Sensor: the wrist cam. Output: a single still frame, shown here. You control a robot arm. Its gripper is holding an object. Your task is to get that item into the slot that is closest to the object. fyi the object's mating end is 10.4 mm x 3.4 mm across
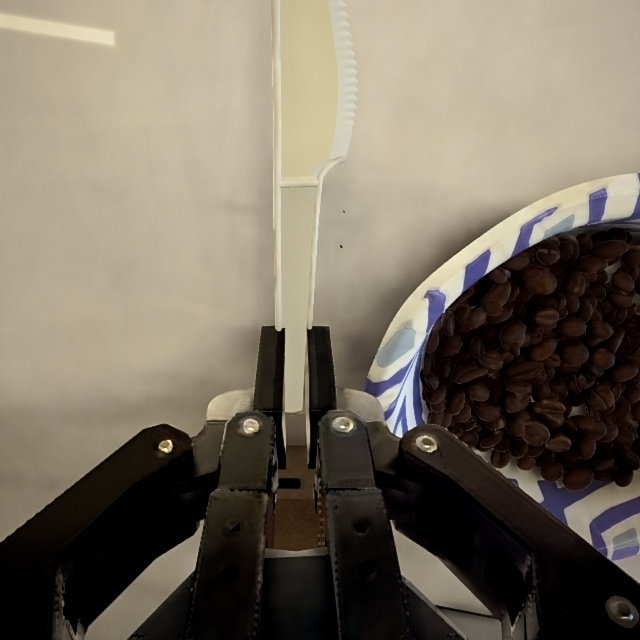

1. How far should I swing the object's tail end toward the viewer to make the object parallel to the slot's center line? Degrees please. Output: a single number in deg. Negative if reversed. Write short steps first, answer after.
Leading end at (292, 413)
50 mm back along its center line: (294, 288)
If it were straight, that would be at (298, 275)
The difference has a component of 10.8 px toward the viewer
At about 1.57 px/mm, that's 10.8 / 1.57 = 6.9 mm
Its tail end leans asin(6.9 / 50) = 8° that way, so its leading end points away from the viewer
Final answer: -8

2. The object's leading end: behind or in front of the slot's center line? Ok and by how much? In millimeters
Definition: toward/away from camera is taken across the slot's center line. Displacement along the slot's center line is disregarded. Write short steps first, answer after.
Leading end at (292, 413), slot at (284, 483)
Gap along the axis ≈ 35.0 mm
Pushed straight in, it lands at (288, 491)
Its miss has a component of 7.8 px toward the viewer
Scale that way ≈ 2.06 px/mm
Offset = 7.8 / 2.06 = 3.8 mm
Final answer: in front, 3.8 mm

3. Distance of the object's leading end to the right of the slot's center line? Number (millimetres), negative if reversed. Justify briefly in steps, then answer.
Leading end at (292, 413), slot at (284, 483)
Gap along the axis ≈ 35.0 mm
Pushed straight in, it lands at (288, 491)
Its miss has a component of 4.4 px to the right
Scale that way ≈ 2.79 px/mm
Offset = 4.4 / 2.79 = 1.6 mm
Final answer: 1.6

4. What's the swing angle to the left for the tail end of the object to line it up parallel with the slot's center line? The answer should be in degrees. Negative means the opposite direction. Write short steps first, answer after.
Leading end at (292, 413)
50 mm back along its center line: (294, 288)
If it were straight, that would be at (298, 275)
The difference has a component of 3.5 px to the left
At about 3.56 px/mm, that's 3.5 / 3.56 = 1.0 mm
Its tail end leans asin(1.0 / 50) = 1° that way, so its leading end points to the right
Final answer: -1

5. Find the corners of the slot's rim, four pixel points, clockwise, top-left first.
(267, 478), (300, 478), (300, 488), (267, 488)

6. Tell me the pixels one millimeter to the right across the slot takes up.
2.8

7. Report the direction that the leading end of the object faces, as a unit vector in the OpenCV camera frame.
[-0.04, 0.79, 0.61]

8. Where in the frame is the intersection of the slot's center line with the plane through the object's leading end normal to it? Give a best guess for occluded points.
(287, 406)
